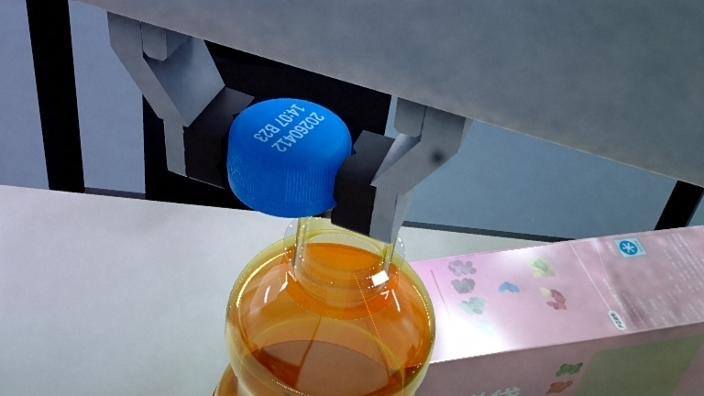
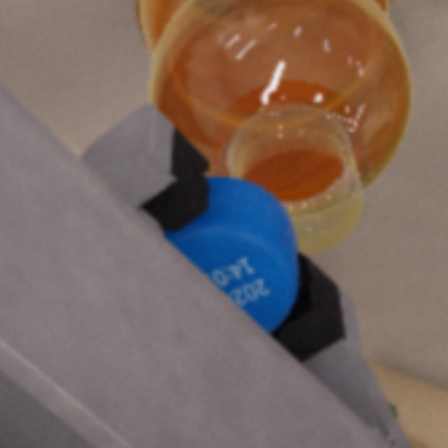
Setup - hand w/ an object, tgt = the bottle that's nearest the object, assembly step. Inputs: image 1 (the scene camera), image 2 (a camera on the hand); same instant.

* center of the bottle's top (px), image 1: (346, 236)
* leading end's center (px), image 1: (288, 179)
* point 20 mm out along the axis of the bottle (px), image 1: (356, 177)
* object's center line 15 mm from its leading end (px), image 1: (291, 128)
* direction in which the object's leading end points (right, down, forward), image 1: [-0.11, 0.75, 0.66]
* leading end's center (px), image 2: (216, 239)
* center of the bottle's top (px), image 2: (295, 186)
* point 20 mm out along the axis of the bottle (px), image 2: (306, 251)
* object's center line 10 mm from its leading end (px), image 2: (217, 276)
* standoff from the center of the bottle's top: 21.0 mm
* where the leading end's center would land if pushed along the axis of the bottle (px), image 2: (212, 171)
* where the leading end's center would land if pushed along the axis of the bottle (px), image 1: (281, 243)
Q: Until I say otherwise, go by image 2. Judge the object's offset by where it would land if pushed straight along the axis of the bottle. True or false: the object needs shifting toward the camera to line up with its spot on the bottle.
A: False
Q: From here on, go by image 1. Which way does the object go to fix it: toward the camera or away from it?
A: Away from the camera, 5.4 mm.
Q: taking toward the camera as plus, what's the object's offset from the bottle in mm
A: +5.4 mm
